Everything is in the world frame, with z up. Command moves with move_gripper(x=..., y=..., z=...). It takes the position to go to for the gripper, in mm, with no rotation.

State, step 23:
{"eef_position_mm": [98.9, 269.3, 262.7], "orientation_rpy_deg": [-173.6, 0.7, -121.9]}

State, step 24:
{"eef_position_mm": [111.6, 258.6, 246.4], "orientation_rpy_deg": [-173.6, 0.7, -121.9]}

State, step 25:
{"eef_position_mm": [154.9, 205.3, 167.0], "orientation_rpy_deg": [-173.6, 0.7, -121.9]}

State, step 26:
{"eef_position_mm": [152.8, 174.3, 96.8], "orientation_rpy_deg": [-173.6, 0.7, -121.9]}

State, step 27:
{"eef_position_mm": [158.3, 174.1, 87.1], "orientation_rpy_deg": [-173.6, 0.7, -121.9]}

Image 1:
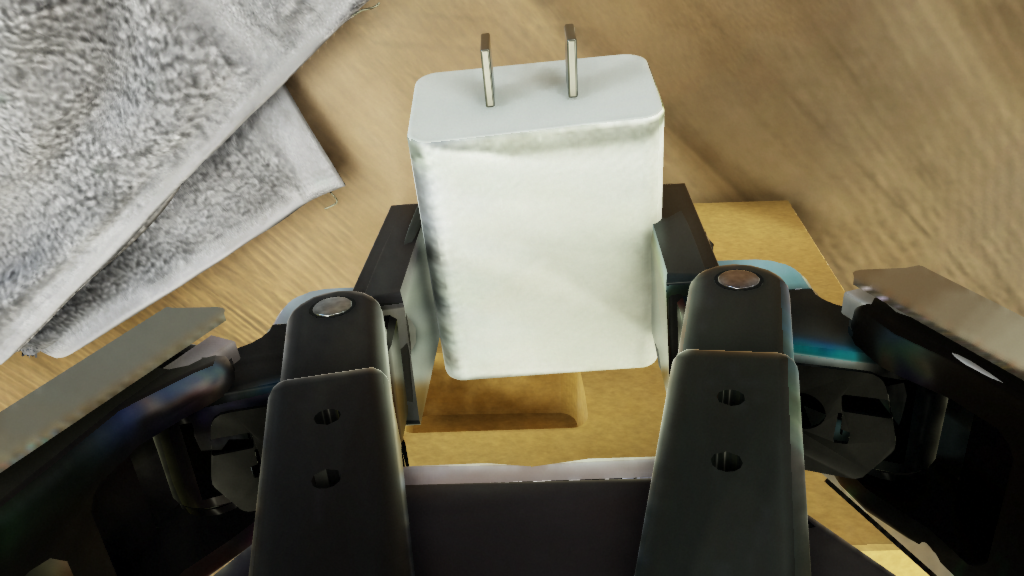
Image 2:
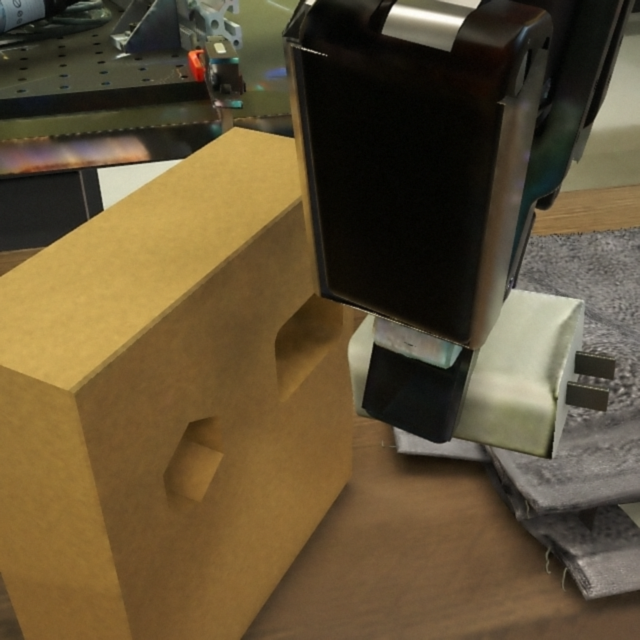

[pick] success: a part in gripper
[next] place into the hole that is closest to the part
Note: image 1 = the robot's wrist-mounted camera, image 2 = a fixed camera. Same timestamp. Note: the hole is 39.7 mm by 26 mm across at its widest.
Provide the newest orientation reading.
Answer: [-173.6, 0.7, -121.9]
